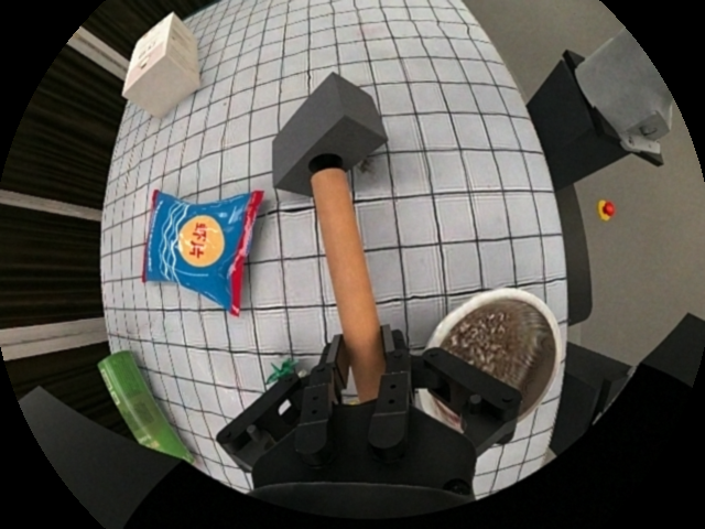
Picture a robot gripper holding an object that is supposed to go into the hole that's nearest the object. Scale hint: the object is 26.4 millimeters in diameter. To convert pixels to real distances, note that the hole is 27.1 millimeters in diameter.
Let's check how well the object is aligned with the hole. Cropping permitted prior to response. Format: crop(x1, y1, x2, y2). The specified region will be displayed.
crop(260, 130, 460, 330)
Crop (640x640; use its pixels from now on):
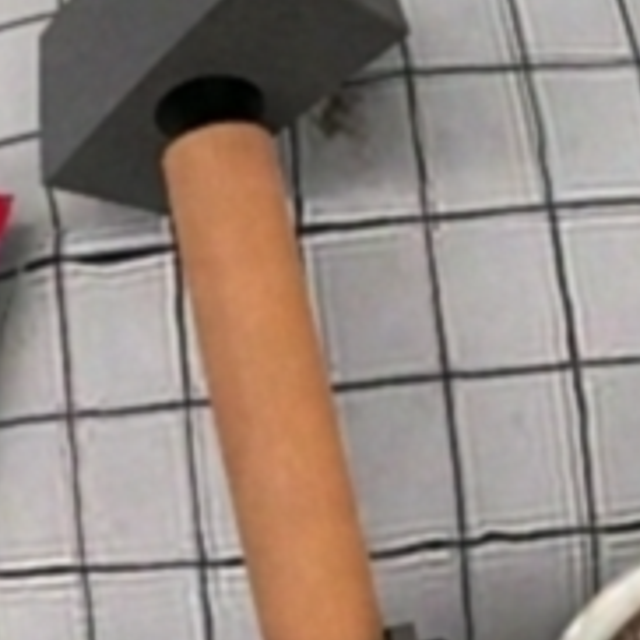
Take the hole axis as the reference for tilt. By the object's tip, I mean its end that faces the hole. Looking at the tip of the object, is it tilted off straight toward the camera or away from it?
Toward
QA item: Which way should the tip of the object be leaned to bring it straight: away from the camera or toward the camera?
The tip should be leaned 9° away from the camera.
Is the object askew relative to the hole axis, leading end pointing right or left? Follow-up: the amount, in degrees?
2° left
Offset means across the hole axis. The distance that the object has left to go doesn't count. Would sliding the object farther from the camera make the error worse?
Yes
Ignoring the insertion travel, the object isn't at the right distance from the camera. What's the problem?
It's too far from the camera.
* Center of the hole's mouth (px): [210, 111]
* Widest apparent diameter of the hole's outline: 113 px
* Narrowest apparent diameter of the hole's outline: 68 px
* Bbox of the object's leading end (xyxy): [162, 120, 271, 174]
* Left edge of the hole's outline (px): [154, 121]
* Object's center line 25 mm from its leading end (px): [238, 245]
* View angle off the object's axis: 63°
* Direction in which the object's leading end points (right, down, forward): [-0.22, -0.97, 0.10]
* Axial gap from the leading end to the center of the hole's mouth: 9.9 mm
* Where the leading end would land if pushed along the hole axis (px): [212, 116]
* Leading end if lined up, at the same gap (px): [215, 144]
